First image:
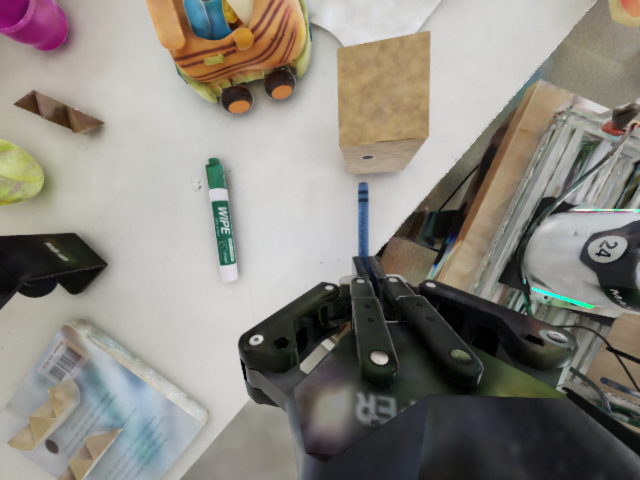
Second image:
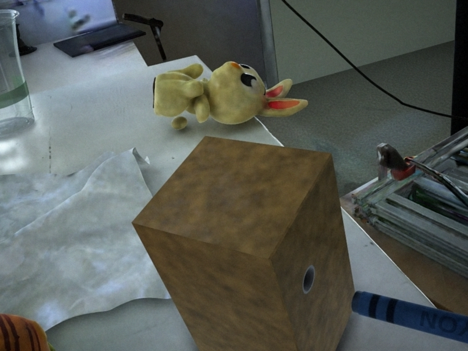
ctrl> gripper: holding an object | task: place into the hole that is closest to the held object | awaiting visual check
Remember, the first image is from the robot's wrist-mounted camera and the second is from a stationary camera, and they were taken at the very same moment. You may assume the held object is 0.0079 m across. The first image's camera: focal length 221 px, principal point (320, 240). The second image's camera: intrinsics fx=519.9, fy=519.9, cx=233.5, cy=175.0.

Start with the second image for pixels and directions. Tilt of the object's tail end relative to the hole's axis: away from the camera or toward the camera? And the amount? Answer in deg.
toward, 3 degrees

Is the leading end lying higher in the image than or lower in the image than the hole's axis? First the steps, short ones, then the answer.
Leading end at (354, 301), hole at (308, 279)
Gap along the axis ≈ 18.5 mm
Pushed straight in, it lands at (305, 286)
Its miss has a component of 8.3 px down in the image
Scale that way ≈ 2.83 px/mm
Offset = 8.3 / 2.83 = 2.9 mm
Answer: lower

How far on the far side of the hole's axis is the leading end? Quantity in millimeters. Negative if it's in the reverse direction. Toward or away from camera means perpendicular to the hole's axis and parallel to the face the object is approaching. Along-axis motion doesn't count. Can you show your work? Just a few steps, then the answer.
The second image: leading end at (354, 301), hole at (308, 279)
The first image: leading end at (363, 183), hole at (367, 157)
Let g be the gap along the axis, d the offset away from the second image's camera, and s the offset downward in the second image
s ≈ 2.9 mm
In the second image it looks 16.6 mm out along the axis: 0.93 g + 0.36 d = 16.6
In the first image it looks -3.5 mm across the axis (right is positive): 0.55 d - 0.84 s = -3.5
Solving: g = 18.6 mm, d = -1.9 mm
Answer: -1.9

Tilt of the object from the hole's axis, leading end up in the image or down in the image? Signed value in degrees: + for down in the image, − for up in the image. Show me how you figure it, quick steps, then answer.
Leading end at (354, 301)
30 mm back along its center line: (448, 324)
If it were straight, that would be at (448, 328)
The difference has a component of 3.0 px up in the image
At about 3.31 px/mm, that's 3.0 / 3.31 = 0.9 mm
Its tail end leans asin(0.9 / 30) = 2° that way, so its leading end points down in the image
Answer: 2
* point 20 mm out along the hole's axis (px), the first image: (367, 184)
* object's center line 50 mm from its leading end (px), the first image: (363, 249)
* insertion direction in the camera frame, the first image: [-0.03, -1.00, -0.09]
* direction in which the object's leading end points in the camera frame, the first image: [-0.01, -1.00, -0.03]
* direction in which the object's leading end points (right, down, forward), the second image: [-0.82, -0.11, 0.56]
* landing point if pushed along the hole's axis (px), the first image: (362, 157)

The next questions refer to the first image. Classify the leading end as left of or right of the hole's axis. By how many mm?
left, 3.5 mm
